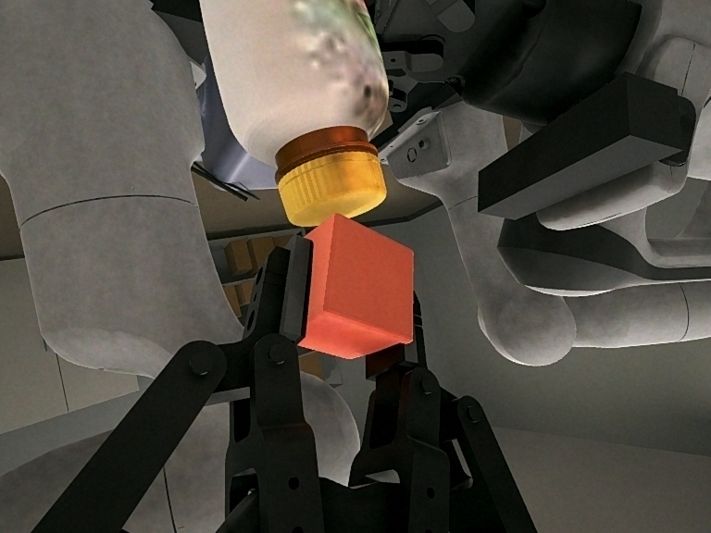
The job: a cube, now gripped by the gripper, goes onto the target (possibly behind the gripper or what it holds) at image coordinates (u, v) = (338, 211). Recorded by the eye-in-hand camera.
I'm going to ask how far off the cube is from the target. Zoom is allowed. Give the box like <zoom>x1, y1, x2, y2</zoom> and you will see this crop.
<zoom>200, 200, 420, 420</zoom>
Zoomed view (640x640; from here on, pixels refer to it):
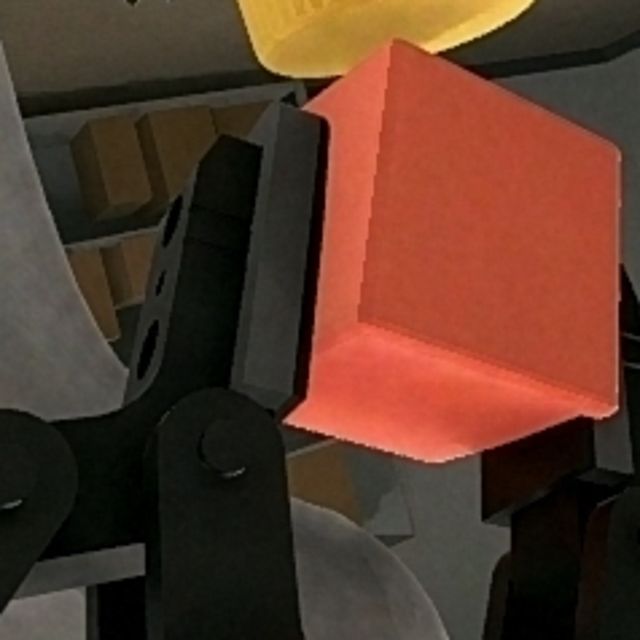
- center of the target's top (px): (403, 34)
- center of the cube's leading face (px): (429, 146)
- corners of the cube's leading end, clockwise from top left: (244, 147), (395, 28), (625, 145), (454, 233)
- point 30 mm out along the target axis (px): (465, 256)
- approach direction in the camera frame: [-0.27, -0.96, 0.09]
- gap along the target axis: 0.0151 m
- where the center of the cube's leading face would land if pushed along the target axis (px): (398, 35)

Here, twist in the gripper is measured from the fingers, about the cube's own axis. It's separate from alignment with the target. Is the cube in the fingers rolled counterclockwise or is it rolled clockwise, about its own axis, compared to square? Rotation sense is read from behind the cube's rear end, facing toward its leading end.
clockwise

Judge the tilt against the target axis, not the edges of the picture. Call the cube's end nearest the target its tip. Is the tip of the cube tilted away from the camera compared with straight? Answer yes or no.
yes

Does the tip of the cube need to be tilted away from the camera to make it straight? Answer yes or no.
no

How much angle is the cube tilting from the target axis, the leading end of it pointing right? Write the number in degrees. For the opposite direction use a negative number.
18

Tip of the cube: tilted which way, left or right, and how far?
18° to the right
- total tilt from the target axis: 30°
